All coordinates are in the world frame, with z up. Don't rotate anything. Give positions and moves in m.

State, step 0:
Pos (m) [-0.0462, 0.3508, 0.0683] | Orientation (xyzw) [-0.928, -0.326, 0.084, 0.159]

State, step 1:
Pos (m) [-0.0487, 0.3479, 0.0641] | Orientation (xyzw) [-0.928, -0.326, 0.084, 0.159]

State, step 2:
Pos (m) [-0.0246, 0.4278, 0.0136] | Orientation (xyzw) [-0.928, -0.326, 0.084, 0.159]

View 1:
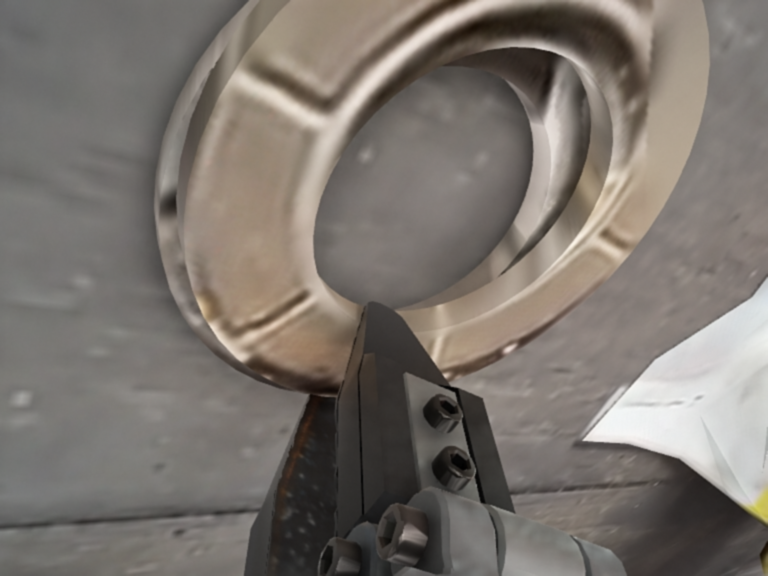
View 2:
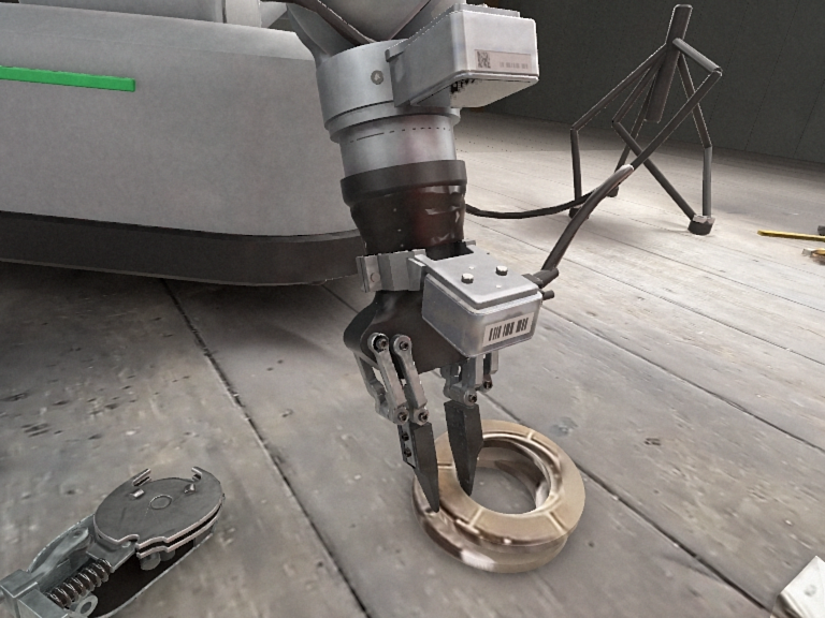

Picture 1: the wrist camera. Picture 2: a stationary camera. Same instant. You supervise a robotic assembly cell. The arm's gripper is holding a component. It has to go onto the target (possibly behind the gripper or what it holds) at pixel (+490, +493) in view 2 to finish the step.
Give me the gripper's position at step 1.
[-0.0487, 0.3479, 0.0641]

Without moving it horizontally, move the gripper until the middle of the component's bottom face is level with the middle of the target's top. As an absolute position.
[-0.0246, 0.4278, 0.0081]

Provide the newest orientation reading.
[-0.928, -0.326, 0.084, 0.159]
